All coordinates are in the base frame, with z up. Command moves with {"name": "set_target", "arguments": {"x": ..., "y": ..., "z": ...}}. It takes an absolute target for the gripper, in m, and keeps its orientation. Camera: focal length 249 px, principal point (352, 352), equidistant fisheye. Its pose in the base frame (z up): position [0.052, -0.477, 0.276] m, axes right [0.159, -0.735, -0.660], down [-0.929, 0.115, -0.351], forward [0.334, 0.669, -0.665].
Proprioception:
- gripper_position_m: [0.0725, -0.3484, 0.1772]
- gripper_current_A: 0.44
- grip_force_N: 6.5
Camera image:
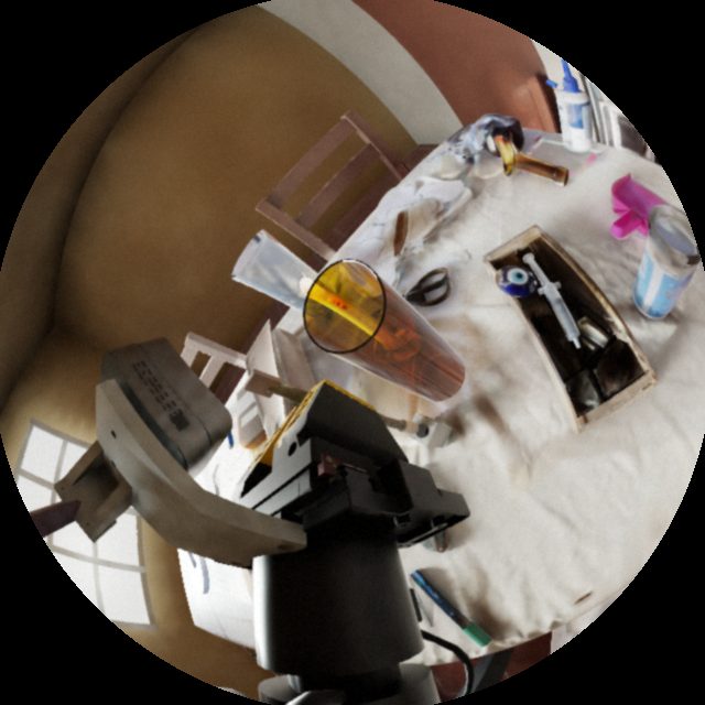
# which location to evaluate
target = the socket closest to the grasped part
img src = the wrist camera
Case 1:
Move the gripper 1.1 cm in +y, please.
{"name": "set_target", "arguments": {"x": 0.0725, "y": -0.3374, "z": 0.1772}}
